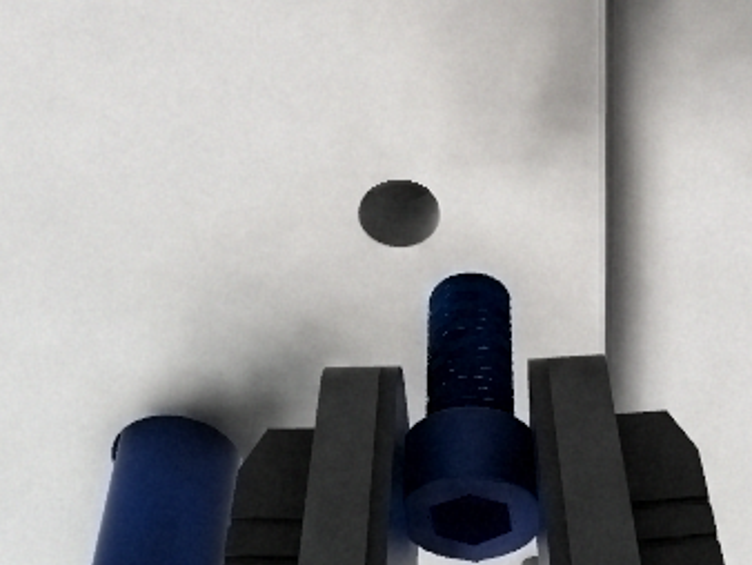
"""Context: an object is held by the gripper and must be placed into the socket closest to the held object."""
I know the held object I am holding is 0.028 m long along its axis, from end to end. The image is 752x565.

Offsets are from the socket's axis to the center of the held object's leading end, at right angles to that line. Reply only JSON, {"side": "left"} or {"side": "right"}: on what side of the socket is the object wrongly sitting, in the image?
{"side": "right"}
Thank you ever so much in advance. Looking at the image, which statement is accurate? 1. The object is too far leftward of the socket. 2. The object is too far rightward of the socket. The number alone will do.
2
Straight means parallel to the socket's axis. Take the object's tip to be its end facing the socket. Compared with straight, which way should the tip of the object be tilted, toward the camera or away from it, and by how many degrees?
Away from the camera, 5°
